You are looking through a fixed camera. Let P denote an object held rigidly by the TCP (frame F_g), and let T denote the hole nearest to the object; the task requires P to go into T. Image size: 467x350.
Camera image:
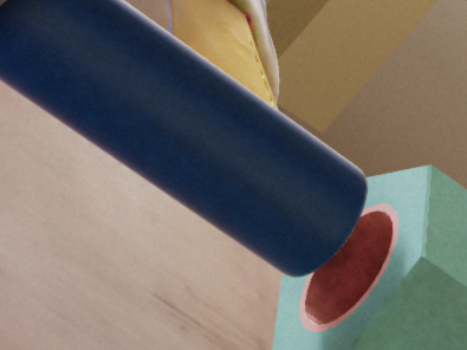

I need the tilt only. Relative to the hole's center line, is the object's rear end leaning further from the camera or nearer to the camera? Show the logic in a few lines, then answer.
Leading end at x=326, y=224
50 mm back along its center line: x=110, y=73
If it were straight, that would be at x=106, y=73
The difference has a component of 2.8 px nearer to the camera
At about 1.92 px/mm, that's 2.8 / 1.92 = 1.5 mm
Its rear end leans asin(1.5 / 50) = 2° that way, so its leading end points further from the camera
So: Nearer
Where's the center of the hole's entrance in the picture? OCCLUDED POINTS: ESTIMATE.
x=348, y=267
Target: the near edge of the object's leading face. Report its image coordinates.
x=350, y=240
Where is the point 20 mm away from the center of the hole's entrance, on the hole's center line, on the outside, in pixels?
x=263, y=209
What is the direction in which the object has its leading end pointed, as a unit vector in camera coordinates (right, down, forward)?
[0.75, 0.51, 0.43]
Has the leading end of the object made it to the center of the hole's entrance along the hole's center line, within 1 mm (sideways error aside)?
No
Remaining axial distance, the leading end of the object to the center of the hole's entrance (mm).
8.5 mm
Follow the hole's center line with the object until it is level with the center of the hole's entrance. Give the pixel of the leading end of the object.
x=362, y=249
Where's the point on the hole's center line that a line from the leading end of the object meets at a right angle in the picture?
x=312, y=242
